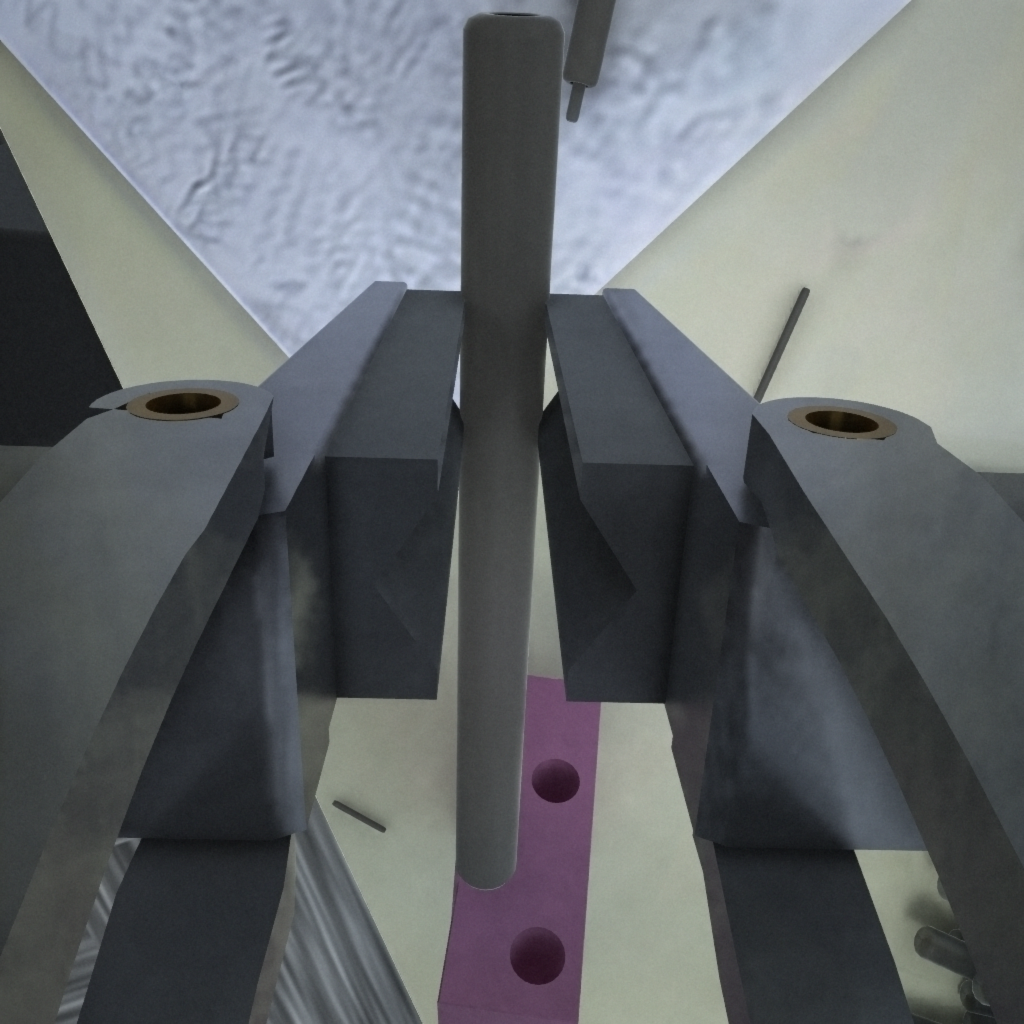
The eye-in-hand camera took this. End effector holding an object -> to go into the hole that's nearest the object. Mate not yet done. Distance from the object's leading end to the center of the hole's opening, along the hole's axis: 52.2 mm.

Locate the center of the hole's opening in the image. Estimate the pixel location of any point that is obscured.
(537, 955)
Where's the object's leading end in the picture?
(485, 868)
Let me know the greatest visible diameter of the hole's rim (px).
59
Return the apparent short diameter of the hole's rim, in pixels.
55
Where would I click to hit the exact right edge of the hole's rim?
(565, 958)
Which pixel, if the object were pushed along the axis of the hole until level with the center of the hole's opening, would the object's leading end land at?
(481, 969)
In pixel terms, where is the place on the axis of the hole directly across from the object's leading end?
(553, 852)
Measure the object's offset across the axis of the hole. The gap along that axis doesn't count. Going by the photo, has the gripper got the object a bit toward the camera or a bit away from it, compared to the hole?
A bit toward the camera, 4.5 mm.
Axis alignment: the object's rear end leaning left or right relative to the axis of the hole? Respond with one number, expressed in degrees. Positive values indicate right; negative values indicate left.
-1
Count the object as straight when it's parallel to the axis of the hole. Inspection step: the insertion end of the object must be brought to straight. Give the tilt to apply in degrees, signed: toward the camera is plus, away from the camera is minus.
-14°
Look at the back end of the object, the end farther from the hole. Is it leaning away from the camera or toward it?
Away
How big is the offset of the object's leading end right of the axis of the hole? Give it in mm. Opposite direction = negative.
-12.1
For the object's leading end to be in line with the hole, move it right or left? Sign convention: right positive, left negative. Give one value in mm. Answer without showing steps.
12.1
